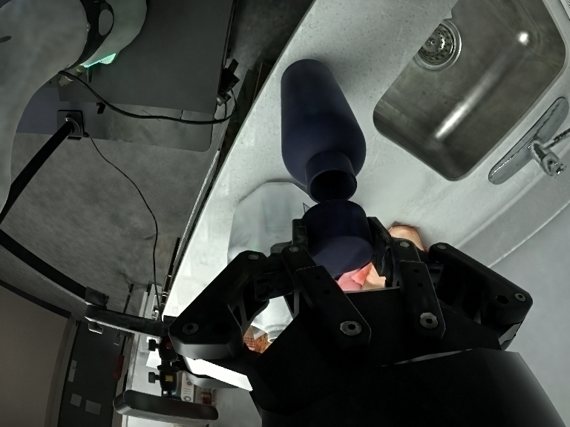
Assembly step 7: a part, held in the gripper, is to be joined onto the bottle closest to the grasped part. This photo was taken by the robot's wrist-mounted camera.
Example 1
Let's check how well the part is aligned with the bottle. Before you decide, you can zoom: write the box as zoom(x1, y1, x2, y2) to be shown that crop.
zoom(260, 120, 410, 270)
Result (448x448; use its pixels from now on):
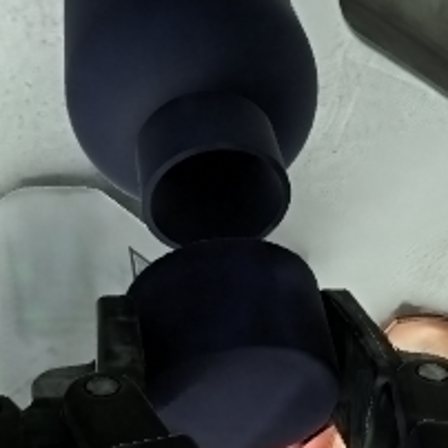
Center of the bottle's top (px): (216, 202)
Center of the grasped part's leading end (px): (220, 303)
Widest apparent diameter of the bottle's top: 150 px
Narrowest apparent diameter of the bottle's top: 110 px
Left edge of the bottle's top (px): (142, 217)
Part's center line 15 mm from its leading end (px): (229, 360)
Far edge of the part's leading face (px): (231, 359)
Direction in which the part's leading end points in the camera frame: [-0.01, -0.75, 0.66]
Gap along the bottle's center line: 31.3 mm
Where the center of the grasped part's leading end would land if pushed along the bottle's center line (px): (202, 205)
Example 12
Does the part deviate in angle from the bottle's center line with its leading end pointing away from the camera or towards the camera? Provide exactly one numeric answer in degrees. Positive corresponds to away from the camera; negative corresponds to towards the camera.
-1
